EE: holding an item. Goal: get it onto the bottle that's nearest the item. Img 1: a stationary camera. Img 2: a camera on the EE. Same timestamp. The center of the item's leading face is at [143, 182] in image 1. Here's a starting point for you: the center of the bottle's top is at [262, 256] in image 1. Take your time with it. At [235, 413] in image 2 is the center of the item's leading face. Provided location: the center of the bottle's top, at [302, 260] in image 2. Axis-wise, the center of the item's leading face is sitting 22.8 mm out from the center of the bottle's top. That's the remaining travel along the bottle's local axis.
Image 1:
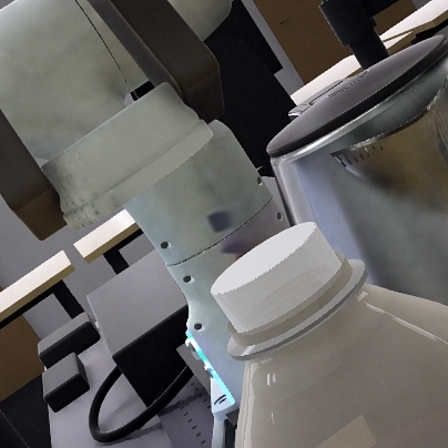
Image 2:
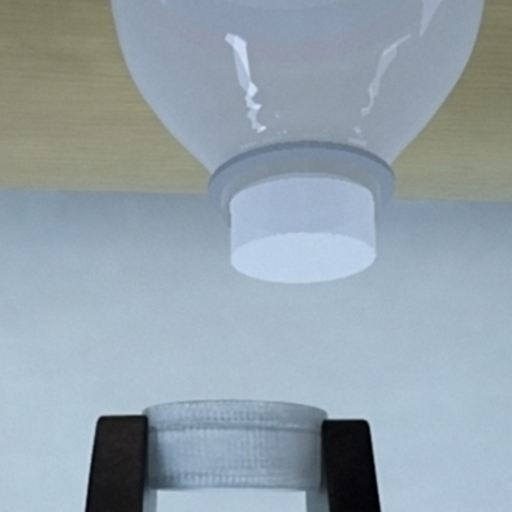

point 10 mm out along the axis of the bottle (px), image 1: [231, 210]
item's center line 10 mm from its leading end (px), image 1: [108, 132]
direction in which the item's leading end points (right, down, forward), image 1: [0.55, 0.80, 0.22]
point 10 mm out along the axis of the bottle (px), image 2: [304, 323]
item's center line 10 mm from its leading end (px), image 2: [234, 479]
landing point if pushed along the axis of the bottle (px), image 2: [234, 270]
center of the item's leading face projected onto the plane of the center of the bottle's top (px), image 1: [219, 293]

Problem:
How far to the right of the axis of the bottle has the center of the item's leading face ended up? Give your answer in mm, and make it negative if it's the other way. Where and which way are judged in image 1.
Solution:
-9.8

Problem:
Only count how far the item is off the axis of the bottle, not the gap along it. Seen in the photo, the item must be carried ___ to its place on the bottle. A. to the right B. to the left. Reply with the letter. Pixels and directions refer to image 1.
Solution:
A

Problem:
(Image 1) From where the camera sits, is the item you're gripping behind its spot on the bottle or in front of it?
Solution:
In front

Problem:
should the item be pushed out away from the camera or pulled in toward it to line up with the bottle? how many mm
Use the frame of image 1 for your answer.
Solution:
pushed out away from the camera, 5.8 mm

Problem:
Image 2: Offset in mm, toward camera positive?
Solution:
-3.9 mm
